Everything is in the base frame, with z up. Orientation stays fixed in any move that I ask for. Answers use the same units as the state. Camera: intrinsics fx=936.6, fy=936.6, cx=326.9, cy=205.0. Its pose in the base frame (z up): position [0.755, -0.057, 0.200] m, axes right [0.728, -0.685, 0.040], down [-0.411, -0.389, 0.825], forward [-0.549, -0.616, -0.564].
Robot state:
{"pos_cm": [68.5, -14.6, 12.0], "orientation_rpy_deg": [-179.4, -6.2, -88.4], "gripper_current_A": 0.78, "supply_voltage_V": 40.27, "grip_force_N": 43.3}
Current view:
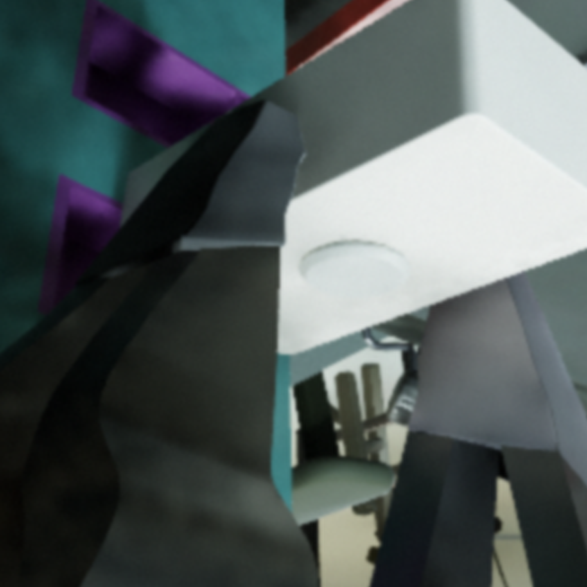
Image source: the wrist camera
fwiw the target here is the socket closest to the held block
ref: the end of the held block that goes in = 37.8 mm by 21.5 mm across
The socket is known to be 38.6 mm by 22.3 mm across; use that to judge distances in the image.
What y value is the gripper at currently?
-14.6

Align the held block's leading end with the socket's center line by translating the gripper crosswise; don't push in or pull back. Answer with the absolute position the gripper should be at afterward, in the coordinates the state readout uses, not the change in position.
[68.5, -13.9, 12.5]
